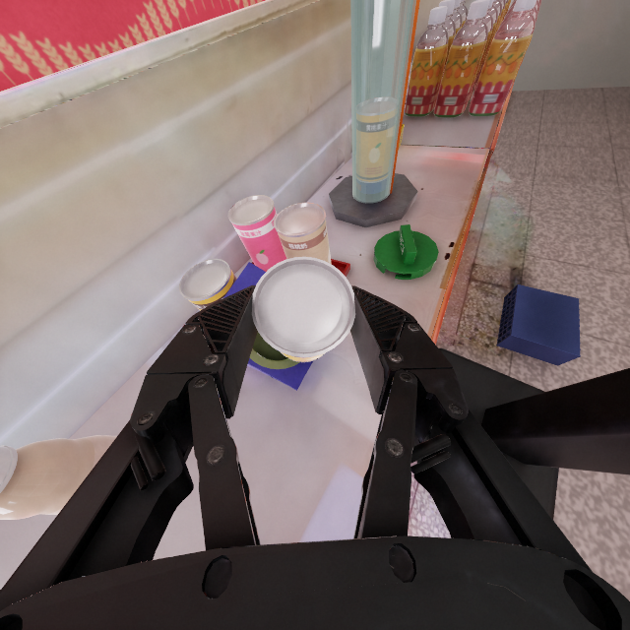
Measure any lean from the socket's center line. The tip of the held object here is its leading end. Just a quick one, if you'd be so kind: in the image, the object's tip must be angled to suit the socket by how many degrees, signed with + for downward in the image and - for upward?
-4.3°

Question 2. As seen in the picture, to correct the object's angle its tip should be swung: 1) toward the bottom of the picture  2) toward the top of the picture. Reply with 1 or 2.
2

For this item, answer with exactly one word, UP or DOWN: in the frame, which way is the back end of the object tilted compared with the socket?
UP

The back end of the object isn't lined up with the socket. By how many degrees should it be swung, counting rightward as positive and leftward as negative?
+9.2°

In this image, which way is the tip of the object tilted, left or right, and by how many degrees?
Right, 9.2 degrees

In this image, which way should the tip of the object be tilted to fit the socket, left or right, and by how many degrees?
Left, 9.2 degrees

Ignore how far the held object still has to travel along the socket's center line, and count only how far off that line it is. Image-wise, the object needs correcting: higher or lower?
Higher

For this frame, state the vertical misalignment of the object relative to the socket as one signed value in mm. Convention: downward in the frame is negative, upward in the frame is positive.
-3.0 mm

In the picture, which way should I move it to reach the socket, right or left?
left
